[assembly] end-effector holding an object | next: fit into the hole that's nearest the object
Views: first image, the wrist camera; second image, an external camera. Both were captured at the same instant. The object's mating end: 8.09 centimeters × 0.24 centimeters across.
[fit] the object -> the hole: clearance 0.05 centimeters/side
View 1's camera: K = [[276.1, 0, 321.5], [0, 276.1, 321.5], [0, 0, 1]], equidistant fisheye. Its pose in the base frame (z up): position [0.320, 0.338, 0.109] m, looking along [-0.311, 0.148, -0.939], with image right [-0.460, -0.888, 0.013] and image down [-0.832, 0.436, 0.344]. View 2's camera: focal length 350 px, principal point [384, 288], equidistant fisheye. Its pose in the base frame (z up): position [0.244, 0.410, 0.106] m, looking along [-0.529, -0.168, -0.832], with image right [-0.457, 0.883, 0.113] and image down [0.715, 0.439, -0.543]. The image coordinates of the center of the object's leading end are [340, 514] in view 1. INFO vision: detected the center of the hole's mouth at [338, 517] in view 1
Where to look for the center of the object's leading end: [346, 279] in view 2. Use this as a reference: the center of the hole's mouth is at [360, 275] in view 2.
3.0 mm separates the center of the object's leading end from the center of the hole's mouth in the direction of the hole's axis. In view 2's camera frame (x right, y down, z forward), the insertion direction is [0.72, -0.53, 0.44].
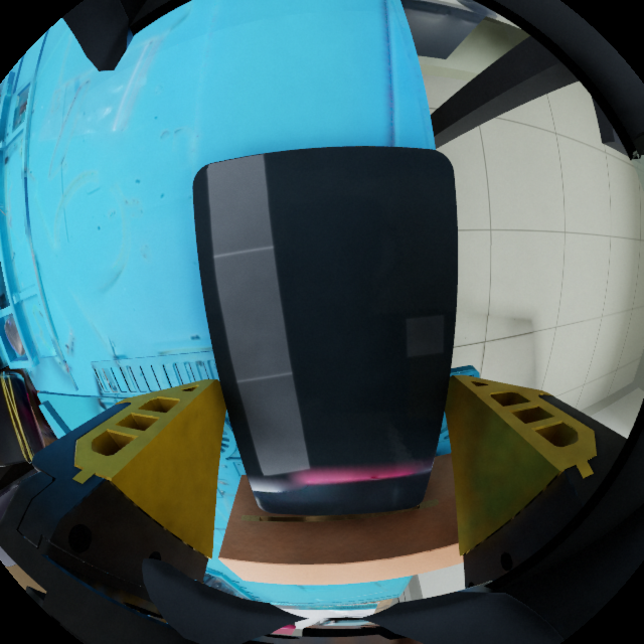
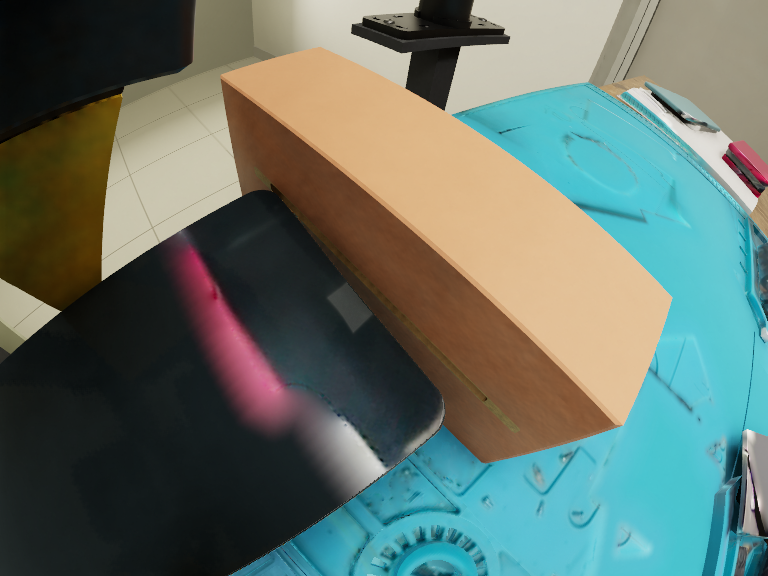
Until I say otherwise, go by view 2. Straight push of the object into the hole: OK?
Not yet. Tilt the object's tail end 2° down in the image and 5° towards the camera, pivoting on its leading end. Shift the object 1.2 mm down in the image and 1.0 mm towards the camera. Then push it straight in.
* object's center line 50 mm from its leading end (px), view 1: [337, 442]
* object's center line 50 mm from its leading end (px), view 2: [168, 393]
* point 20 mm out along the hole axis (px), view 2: [292, 322]
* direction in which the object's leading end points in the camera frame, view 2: [0.78, -0.51, 0.36]
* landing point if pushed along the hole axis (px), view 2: [356, 272]
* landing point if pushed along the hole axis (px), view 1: [341, 516]
